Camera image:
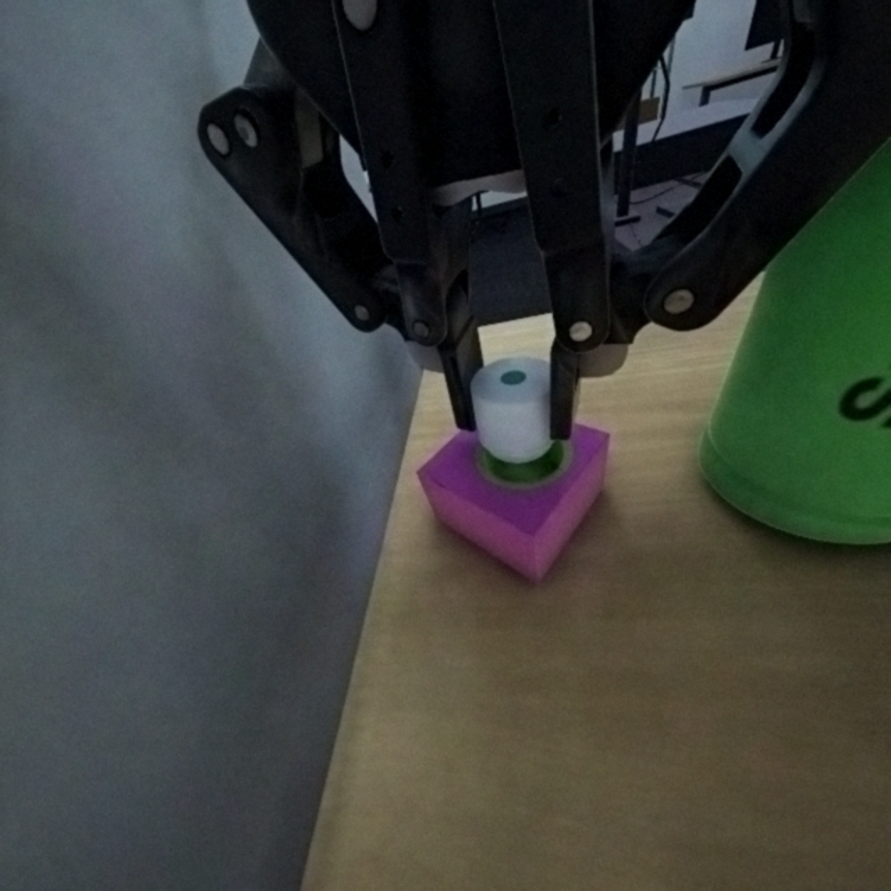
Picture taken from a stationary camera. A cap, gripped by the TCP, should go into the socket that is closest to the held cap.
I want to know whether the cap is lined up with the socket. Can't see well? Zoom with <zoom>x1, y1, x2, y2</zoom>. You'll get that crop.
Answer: <zoom>440, 310, 610, 480</zoom>
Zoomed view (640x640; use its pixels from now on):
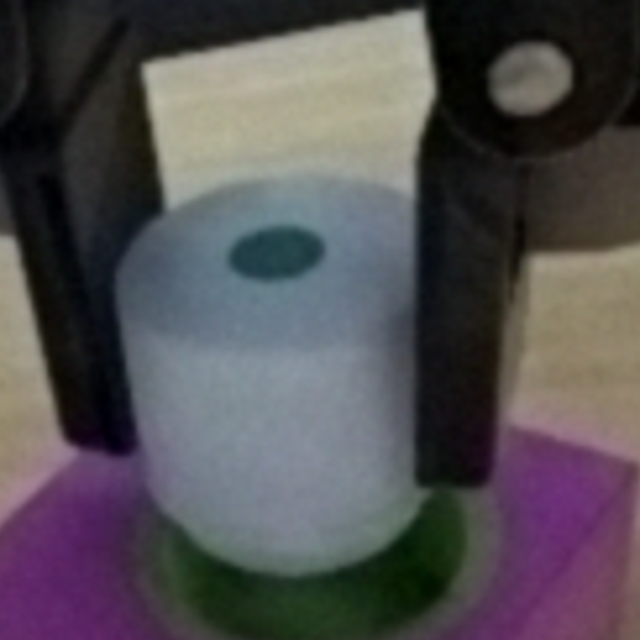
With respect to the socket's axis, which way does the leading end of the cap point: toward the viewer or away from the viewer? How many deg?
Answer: 0.0°
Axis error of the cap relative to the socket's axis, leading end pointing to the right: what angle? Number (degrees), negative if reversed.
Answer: -1.5
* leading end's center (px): [295, 486]
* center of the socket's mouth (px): [310, 532]
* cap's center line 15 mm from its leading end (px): [286, 373]
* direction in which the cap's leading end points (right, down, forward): [0.21, 0.72, 0.66]
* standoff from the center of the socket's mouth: 4.9 mm
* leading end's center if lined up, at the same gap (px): [306, 499]
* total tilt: 1.5°
